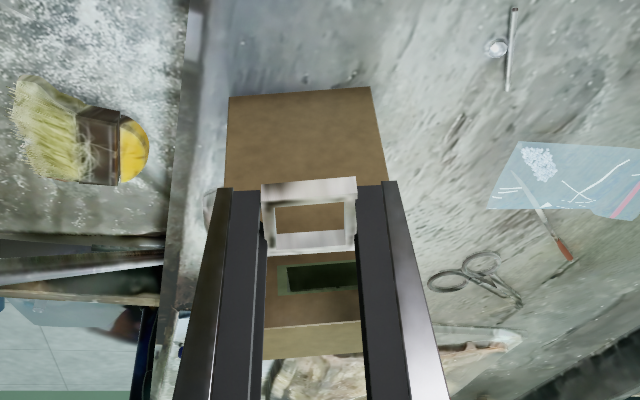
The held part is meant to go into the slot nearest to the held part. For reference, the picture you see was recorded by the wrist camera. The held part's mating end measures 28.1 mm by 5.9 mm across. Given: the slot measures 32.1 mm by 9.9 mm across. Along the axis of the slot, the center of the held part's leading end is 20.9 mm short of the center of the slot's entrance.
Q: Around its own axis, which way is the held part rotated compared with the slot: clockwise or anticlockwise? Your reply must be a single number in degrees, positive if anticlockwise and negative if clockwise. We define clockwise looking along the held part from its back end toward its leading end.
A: -1.4
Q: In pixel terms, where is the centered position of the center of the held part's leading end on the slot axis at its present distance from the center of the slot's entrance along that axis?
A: (331, 242)
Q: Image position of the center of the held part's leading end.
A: (310, 245)
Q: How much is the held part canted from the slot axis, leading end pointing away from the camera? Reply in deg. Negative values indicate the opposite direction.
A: -0.4
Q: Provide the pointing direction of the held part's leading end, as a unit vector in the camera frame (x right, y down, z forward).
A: [0.05, 0.62, 0.78]
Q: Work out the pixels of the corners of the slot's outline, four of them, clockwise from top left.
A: (286, 267), (377, 260), (381, 284), (287, 292)
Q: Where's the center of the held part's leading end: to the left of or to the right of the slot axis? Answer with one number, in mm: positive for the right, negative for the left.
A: -6.7
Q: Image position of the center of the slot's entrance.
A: (333, 275)
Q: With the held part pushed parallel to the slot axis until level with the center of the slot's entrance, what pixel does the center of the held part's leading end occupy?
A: (313, 278)
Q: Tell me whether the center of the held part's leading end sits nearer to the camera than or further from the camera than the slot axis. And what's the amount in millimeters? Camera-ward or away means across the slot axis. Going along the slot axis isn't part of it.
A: nearer, 0.5 mm
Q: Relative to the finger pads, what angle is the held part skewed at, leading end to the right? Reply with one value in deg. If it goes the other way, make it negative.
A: 1.0
